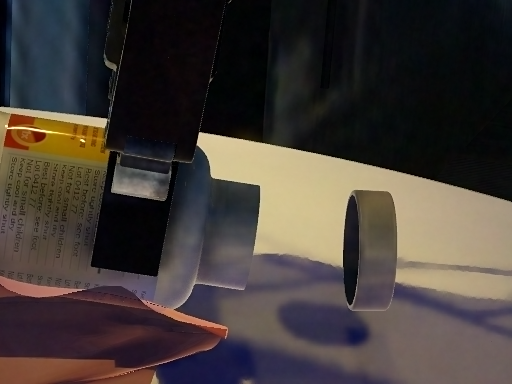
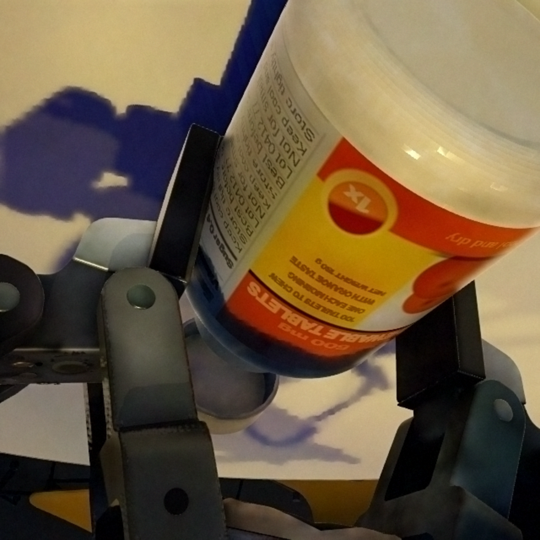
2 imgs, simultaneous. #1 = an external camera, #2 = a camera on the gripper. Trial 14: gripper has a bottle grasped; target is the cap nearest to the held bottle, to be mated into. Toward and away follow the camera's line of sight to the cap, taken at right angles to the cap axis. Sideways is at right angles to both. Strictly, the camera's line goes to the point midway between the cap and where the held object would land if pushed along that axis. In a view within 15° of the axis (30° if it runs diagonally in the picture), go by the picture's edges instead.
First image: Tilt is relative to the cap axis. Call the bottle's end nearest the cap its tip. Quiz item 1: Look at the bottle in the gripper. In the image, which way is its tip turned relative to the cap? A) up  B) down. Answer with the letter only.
B

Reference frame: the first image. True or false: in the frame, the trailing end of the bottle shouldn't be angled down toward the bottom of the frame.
False

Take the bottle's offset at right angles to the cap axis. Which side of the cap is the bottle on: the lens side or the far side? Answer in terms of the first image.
the lens side

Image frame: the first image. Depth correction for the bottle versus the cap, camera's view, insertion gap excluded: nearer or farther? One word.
farther

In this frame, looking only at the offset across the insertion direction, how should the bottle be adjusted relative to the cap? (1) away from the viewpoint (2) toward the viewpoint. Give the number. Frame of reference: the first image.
1

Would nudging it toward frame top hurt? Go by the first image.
Yes

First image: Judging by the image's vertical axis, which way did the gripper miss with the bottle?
Up

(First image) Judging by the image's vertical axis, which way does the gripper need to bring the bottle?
Down
